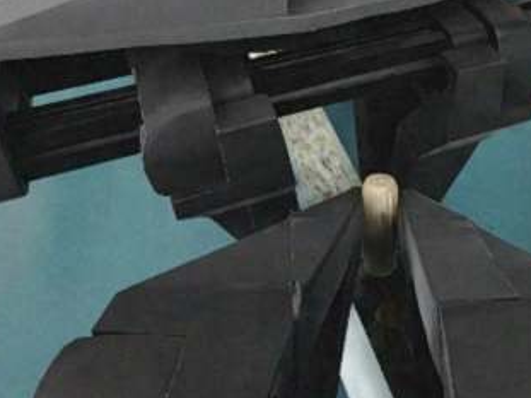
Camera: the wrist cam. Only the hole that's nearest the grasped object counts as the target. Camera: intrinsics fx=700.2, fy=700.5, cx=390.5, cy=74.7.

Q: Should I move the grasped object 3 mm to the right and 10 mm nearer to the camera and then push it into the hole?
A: No. Swing the grasped object's upper end 13 degrees nearer to the camera, pivoting on its leading end. Then make that move, and guide it straight in.
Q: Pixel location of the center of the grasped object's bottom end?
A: (379, 269)
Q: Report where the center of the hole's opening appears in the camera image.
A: (393, 312)
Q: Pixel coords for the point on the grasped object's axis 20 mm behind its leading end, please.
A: (380, 197)
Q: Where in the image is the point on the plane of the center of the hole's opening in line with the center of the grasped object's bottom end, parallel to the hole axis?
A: (379, 277)
